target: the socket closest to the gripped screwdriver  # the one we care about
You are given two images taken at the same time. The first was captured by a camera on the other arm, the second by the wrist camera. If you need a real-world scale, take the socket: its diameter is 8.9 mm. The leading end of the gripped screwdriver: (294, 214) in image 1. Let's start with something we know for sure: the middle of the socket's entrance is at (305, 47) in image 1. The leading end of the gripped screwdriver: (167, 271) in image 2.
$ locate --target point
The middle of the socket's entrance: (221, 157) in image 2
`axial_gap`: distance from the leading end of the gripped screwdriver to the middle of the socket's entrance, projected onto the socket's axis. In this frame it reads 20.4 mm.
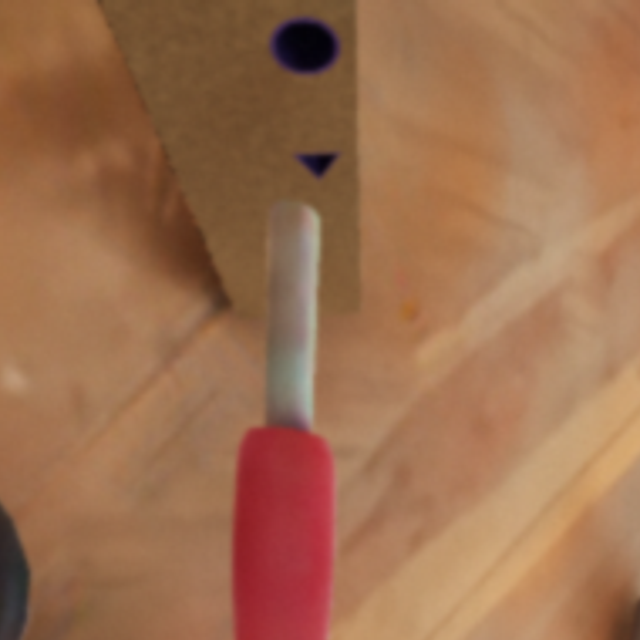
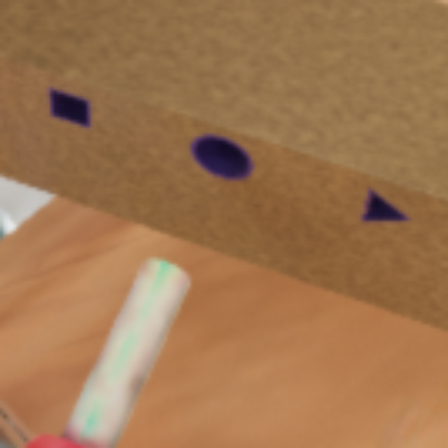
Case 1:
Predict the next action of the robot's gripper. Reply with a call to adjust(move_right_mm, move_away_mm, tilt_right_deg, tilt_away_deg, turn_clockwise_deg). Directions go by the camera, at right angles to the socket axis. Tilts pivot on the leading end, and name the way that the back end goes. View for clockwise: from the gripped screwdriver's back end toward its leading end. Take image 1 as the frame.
adjust(3.7, 0.6, 8, 0, 0)
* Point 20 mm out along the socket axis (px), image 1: (318, 213)
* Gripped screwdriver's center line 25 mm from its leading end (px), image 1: (288, 397)
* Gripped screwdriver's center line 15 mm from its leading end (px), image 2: (126, 358)
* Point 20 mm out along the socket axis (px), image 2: (173, 257)
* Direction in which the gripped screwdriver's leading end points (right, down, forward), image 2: [0.45, -0.80, 0.39]
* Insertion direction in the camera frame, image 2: [0.46, -0.73, 0.50]
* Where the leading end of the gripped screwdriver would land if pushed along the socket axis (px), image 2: (216, 170)
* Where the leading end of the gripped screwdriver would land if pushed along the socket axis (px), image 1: (279, 44)
